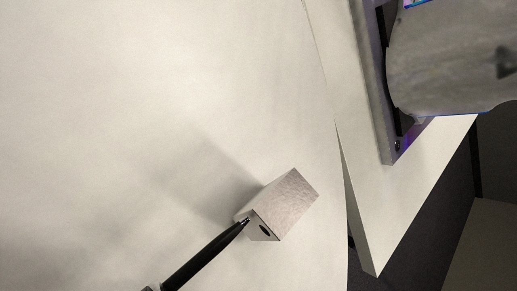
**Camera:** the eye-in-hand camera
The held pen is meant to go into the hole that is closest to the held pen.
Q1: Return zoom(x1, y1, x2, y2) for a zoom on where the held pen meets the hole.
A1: zoom(200, 170, 300, 270)
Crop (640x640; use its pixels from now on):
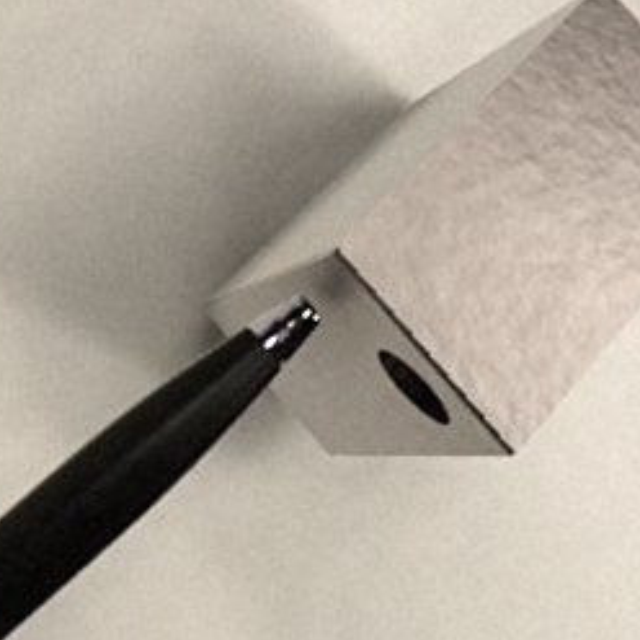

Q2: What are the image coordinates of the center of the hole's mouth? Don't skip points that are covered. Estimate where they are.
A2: x=413, y=387

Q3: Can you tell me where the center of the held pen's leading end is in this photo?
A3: x=310, y=307

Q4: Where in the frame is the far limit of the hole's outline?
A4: x=403, y=395

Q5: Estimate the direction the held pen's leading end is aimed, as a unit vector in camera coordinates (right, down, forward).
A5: [0.75, -0.55, 0.37]

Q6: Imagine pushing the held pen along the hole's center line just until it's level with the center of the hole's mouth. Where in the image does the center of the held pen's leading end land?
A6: x=320, y=296

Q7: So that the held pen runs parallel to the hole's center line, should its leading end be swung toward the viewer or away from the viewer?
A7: Away

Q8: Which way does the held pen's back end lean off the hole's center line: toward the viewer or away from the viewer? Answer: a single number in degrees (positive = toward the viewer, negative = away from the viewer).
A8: -4.6

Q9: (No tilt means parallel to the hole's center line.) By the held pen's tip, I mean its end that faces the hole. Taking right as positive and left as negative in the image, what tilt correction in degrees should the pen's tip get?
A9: -4.2°

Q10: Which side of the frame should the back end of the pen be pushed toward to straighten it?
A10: Right

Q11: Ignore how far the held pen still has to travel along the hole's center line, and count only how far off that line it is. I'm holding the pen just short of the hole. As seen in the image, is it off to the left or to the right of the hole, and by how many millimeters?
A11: To the left, 13 mm
